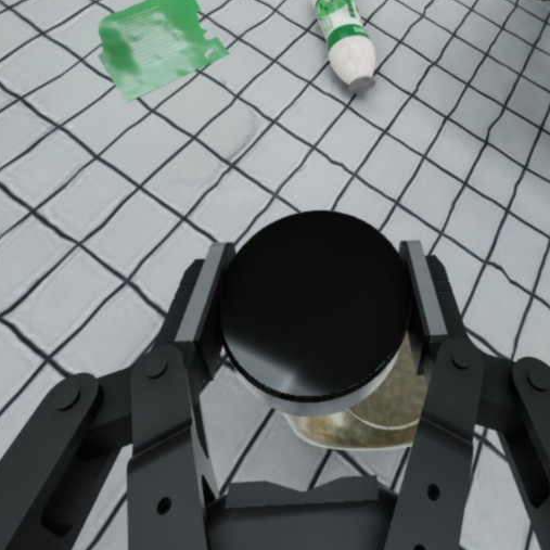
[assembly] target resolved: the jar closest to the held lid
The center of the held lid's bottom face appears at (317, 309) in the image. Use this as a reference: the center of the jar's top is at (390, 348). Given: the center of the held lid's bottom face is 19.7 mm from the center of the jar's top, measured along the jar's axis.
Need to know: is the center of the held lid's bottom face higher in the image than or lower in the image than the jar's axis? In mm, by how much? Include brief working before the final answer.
Leading end at (317, 309), jar at (390, 348)
Gap along the axis ≈ 19.7 mm
Pushed straight on, it lands at (314, 313)
Its miss has a component of 35.0 px toward the top of the picture
Scale that way ≈ 2.79 px/mm
Offset = 35.0 / 2.79 = 12.5 mm
Answer: Higher, 12.5 mm
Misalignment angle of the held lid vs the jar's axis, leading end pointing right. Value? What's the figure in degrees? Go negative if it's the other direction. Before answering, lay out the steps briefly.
Leading end at (317, 309)
10 mm back along its center line: (317, 297)
If it were straight, that would be at (320, 307)
The difference has a component of 3.3 px left
At about 2.94 px/mm, that's 3.3 / 2.94 = 1.1 mm
Its tail end leans asin(1.1 / 10) = 6° that way, so its leading end points right
Answer: +6
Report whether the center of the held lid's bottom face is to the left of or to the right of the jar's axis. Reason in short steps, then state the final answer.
Leading end at (317, 309), jar at (390, 348)
Gap along the axis ≈ 19.7 mm
Pushed straight on, it lands at (314, 313)
Its miss has a component of 76.8 px left
Scale that way ≈ 2.44 px/mm
Offset = 76.8 / 2.44 = 31.5 mm
Answer: Left
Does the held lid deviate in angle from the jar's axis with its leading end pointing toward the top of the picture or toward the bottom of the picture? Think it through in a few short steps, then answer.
Leading end at (317, 309)
10 mm back along its center line: (317, 297)
If it were straight, that would be at (320, 307)
The difference has a component of 10.5 px toward the top of the picture
At about 3.21 px/mm, that's 10.5 / 3.21 = 3.3 mm
Its tail end leans asin(3.3 / 10) = 19° that way, so its leading end points toward the bottom of the picture
Answer: Down
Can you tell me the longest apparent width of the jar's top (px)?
151 px
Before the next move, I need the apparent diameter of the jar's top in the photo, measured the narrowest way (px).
125 px
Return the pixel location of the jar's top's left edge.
(325, 348)
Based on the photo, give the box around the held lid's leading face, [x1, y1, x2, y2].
[227, 234, 404, 416]
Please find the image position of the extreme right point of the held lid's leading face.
(403, 306)
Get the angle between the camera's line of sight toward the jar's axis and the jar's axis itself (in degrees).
14 degrees
